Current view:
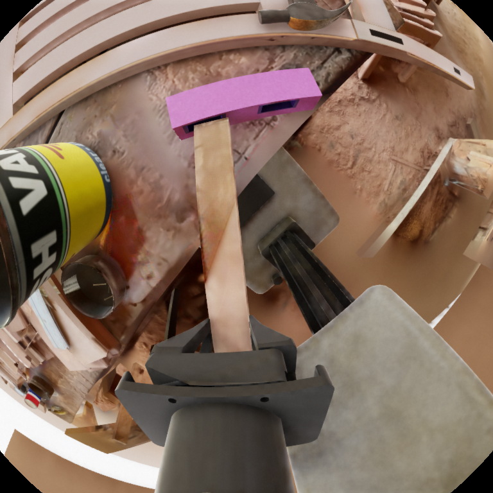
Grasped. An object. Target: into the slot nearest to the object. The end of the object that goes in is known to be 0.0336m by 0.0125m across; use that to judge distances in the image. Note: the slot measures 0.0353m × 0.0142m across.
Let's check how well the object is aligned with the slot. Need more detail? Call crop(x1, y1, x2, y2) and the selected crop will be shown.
crop(140, 80, 310, 250)
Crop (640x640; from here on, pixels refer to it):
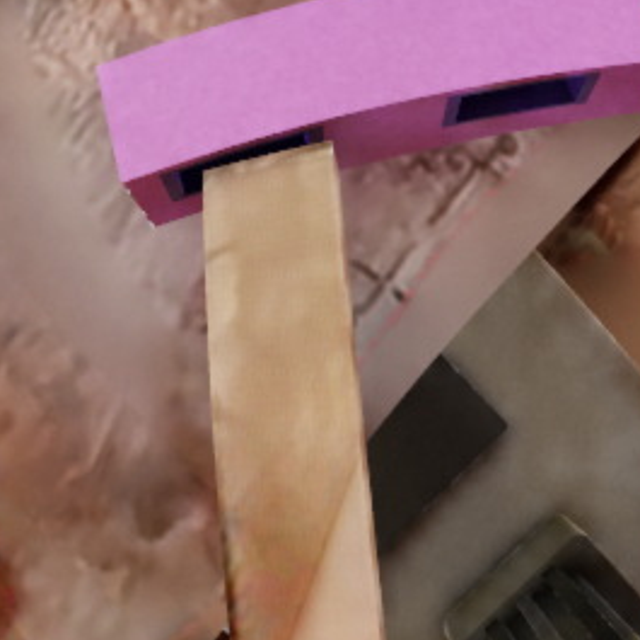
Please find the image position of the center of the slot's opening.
(244, 163)
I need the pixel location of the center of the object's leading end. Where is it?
(271, 165)
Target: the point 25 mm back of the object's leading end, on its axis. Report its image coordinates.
(276, 246)
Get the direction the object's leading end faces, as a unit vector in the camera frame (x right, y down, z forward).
[-0.11, -0.99, 0.05]
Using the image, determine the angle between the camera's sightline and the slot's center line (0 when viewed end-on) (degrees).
62
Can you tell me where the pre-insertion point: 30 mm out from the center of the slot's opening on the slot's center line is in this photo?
(272, 263)
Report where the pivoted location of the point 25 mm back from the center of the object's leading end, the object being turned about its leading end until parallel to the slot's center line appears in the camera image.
(295, 248)
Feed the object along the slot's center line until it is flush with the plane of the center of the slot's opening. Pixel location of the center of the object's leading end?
(268, 155)
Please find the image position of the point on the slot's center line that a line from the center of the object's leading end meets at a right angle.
(247, 173)
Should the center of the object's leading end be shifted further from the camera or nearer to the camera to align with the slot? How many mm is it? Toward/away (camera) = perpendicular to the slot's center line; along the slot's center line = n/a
1 mm further
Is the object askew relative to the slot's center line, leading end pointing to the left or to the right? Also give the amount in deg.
10° right
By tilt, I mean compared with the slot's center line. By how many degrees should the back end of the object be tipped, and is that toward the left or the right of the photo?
10°, toward the right.
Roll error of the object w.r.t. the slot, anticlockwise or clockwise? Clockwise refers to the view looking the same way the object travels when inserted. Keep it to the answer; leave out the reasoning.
Anticlockwise
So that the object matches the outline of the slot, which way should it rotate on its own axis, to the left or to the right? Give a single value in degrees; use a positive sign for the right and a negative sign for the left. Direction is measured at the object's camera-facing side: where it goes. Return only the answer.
6
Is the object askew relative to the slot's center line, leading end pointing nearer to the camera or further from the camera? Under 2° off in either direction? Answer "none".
Further
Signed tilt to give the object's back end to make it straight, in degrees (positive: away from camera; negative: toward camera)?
+8°
